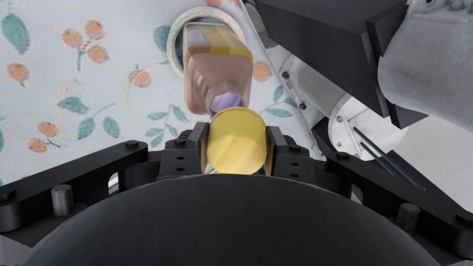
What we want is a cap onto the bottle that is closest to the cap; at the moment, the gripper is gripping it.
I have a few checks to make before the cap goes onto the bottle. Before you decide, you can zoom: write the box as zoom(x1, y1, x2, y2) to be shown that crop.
zoom(160, 60, 290, 190)
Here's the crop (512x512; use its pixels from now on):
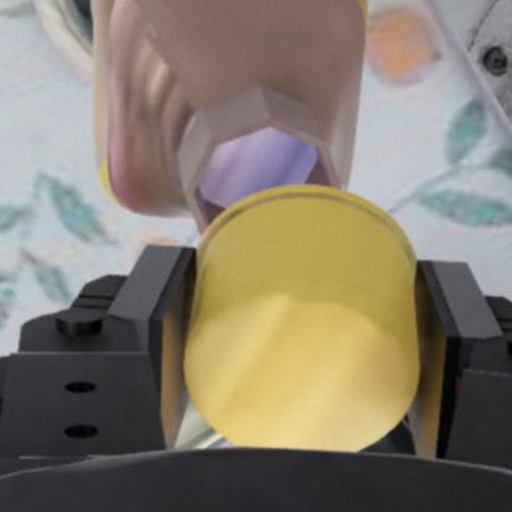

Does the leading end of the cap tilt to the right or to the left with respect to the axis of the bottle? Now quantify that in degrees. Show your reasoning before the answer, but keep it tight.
Leading end at (305, 280)
20 mm back along its center line: (301, 371)
If it were straight, that would be at (329, 348)
The difference has a component of 34.0 px to the left
At about 7.73 px/mm, that's 34.0 / 7.73 = 4.4 mm
Its rear end leans asin(4.4 / 20) = 13° that way, so its leading end points to the right
Final answer: 13° right

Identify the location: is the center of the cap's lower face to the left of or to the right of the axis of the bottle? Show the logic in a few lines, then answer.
Leading end at (305, 280), bottle at (265, 195)
Gap along the axis ≈ 32.3 mm
Pushed straight on, it lands at (275, 195)
Its miss has a component of 9.9 px to the right
Scale that way ≈ 6.0 px/mm
Offset = 9.9 / 6.0 = 1.6 mm
Final answer: right

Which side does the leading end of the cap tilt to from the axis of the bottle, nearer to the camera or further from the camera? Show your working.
If it were straight, the cap would be seen about 28° from end-on
It's seen about 36° from end-on
Its rear end leans 36 - 28 = 8° further from the camera, so its leading end points nearer to the camera
Final answer: nearer

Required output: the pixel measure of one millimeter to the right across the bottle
6.0

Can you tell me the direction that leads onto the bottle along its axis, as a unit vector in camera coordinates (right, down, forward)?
[-0.15, -0.44, 0.88]
